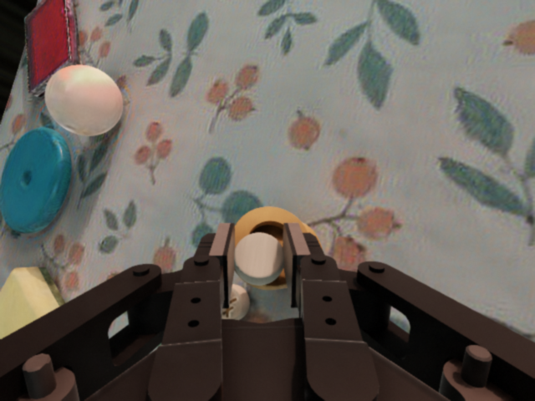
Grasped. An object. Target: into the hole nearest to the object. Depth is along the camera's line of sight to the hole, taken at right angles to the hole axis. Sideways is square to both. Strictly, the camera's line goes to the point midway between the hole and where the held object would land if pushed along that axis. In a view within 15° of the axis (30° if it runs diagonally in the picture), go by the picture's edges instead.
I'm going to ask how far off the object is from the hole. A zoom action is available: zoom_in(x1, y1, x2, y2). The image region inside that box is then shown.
zoom_in(190, 190, 360, 360)
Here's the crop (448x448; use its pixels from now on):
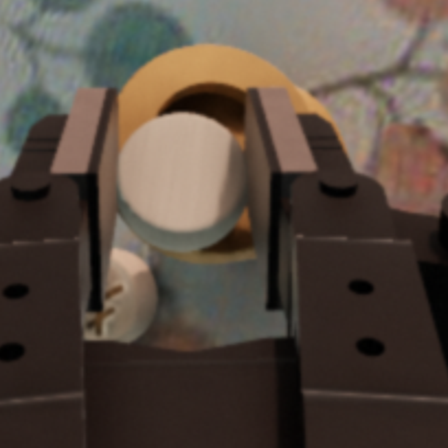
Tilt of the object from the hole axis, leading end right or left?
right
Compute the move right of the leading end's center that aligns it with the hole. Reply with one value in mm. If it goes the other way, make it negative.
0.8
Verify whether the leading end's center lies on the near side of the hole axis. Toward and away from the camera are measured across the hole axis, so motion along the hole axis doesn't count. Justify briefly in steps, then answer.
Leading end at (182, 191), hole at (215, 143)
Gap along the axis ≈ 4.5 mm
Pushed straight in, it lands at (179, 197)
Its miss has a component of 64.5 px to the near side
Scale that way ≈ 5.02 px/mm
Offset = 64.5 / 5.02 = 12.8 mm
So: yes
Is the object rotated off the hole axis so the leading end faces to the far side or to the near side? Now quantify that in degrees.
4° to the near side
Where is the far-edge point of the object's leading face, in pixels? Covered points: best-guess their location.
(212, 141)
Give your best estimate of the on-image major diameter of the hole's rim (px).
131
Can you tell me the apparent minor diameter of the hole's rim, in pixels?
124
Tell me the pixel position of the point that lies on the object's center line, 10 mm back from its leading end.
(182, 170)
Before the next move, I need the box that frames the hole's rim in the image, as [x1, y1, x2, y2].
[149, 82, 279, 209]
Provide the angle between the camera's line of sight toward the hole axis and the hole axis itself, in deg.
19
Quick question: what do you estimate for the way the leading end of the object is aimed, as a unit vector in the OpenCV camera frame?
[-0.02, 0.54, 0.84]
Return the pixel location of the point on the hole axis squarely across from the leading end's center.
(219, 137)
